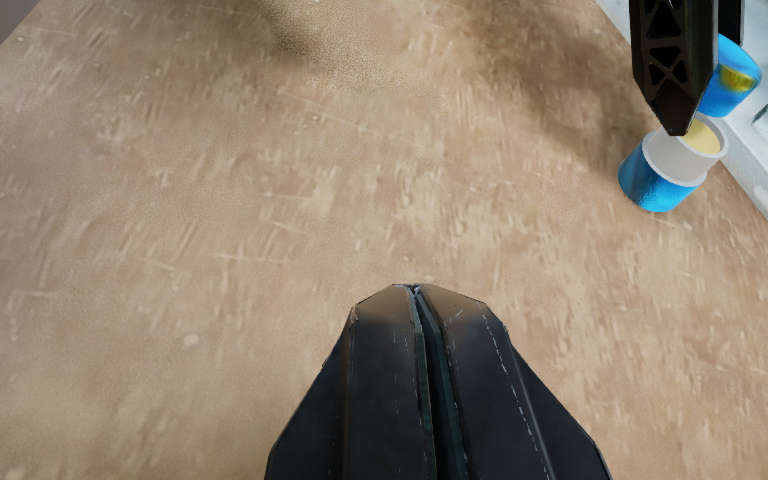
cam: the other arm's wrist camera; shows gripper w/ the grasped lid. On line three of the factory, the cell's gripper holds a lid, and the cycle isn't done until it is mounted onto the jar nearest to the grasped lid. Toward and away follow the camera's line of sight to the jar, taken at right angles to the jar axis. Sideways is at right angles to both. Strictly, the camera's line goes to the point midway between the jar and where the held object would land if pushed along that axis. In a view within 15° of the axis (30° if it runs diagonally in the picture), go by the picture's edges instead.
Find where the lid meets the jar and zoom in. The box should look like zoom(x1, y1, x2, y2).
zoom(578, 0, 768, 190)
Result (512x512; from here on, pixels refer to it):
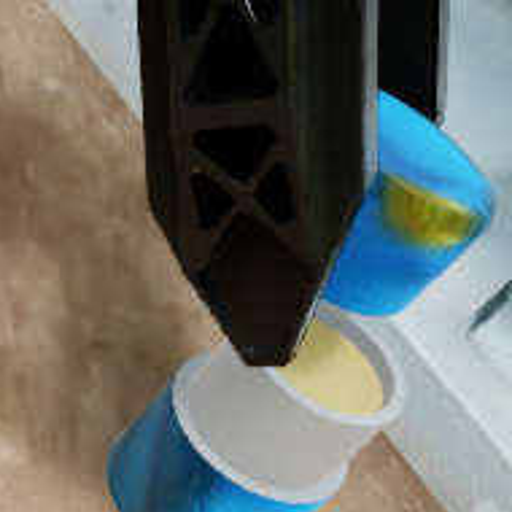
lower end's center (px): [311, 243]
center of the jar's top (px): [328, 357]
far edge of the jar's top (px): [362, 320]
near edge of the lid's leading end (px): [280, 273]
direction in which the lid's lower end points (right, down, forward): [-0.37, 0.58, 0.72]
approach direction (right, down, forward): [-0.23, 0.51, 0.83]
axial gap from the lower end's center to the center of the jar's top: 12.2 mm
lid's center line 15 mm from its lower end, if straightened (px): [378, 169]
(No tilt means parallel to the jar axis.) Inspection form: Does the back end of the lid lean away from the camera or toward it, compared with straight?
The back end leans 11° away from the camera.
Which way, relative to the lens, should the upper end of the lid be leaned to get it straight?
Toward the lens
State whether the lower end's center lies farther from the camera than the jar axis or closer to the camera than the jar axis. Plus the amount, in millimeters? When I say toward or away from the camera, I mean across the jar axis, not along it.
farther, 2.0 mm
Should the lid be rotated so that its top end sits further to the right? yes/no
no
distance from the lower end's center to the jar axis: 13.9 mm
